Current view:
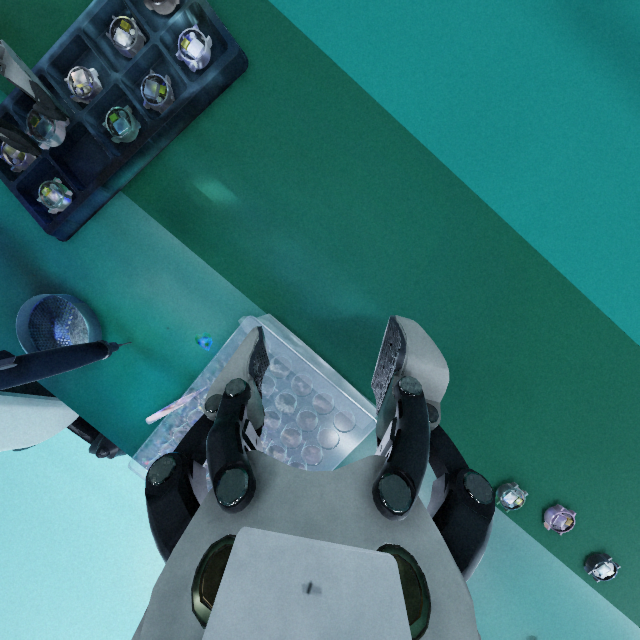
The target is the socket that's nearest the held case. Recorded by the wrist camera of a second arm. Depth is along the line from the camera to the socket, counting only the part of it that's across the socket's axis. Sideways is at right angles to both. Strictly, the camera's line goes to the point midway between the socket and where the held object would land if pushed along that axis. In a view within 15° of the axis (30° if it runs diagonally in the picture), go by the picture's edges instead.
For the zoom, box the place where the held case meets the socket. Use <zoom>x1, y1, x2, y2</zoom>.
<zoom>0, 40, 160, 200</zoom>
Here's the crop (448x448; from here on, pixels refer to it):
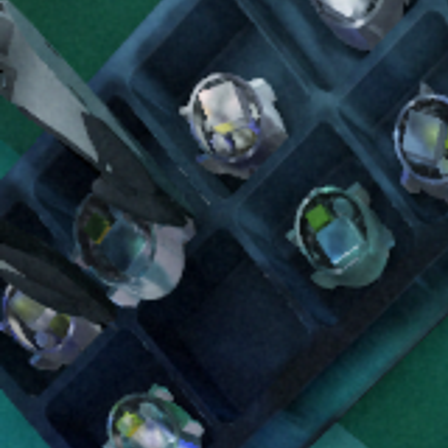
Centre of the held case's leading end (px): (146, 255)
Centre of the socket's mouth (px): (224, 327)
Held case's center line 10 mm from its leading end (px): (113, 235)
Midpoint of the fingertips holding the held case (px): (154, 262)
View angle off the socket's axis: 53 deg
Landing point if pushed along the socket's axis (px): (206, 290)
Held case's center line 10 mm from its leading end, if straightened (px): (113, 235)
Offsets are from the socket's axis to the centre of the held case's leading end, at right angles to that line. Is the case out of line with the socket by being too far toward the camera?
No
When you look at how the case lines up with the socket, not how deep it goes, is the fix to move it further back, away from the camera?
No
